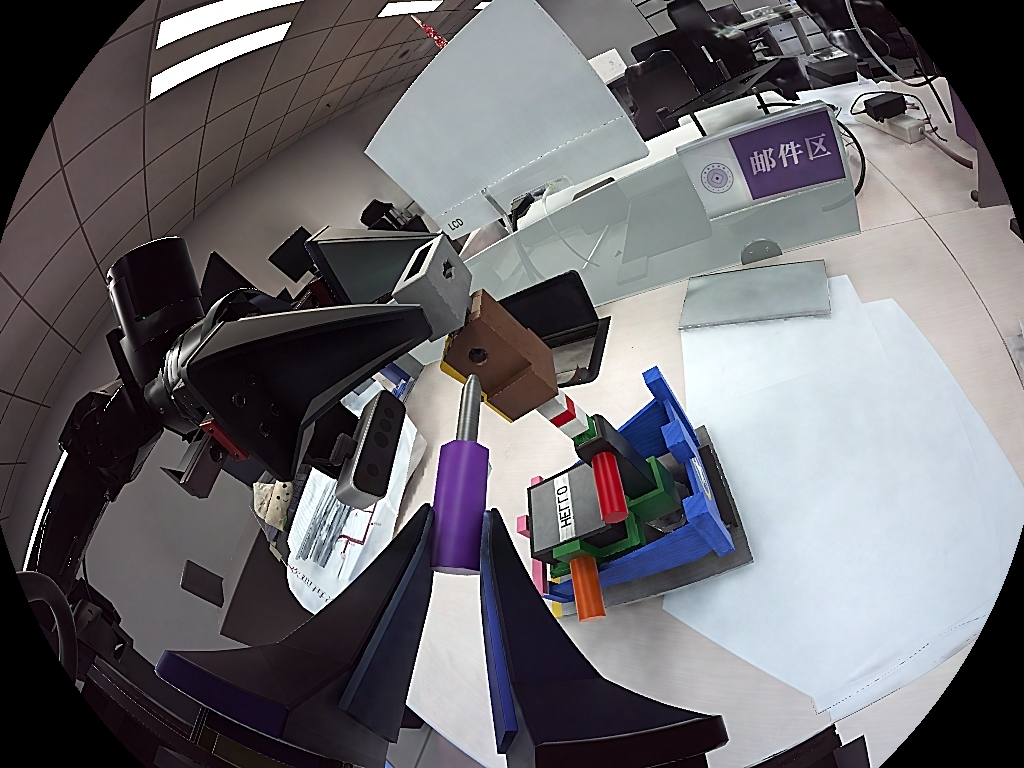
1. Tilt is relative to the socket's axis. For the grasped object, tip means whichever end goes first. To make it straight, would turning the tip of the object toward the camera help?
No

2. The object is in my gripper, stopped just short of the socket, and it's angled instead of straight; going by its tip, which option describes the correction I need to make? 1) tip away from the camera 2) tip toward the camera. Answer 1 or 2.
1

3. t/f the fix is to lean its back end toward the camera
true

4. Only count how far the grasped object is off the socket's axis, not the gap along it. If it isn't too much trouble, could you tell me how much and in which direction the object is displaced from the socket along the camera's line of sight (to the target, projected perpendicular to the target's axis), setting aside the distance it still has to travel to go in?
4.5 mm toward the camera

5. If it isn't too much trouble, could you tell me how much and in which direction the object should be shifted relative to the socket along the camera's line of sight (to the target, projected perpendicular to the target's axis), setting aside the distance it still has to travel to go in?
4.5 mm away from the camera

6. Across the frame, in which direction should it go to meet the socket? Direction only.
right

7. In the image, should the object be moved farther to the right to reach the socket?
Yes

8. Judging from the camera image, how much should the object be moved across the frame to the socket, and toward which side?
0.9 mm toward the right
